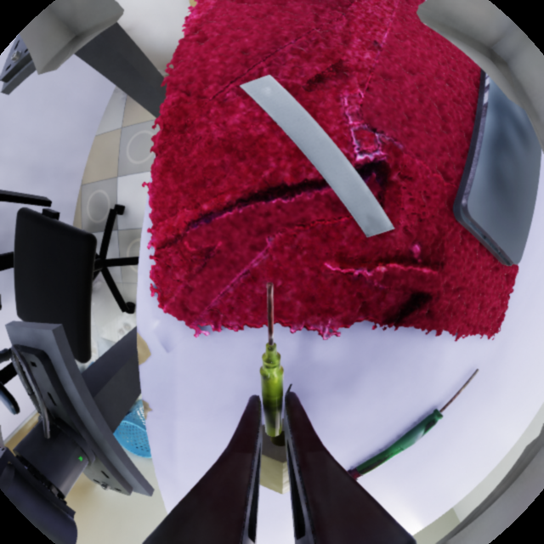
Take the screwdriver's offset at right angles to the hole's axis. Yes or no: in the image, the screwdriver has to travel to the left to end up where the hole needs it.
No
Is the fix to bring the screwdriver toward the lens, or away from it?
Away from the lens, 4.5 mm.
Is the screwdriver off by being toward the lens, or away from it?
Toward the lens, 4.5 mm.
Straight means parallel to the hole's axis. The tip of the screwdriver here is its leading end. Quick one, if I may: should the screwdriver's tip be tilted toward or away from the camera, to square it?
Toward
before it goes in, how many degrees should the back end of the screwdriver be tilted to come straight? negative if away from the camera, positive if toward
-12°
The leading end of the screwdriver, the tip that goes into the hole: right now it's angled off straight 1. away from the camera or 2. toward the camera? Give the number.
1
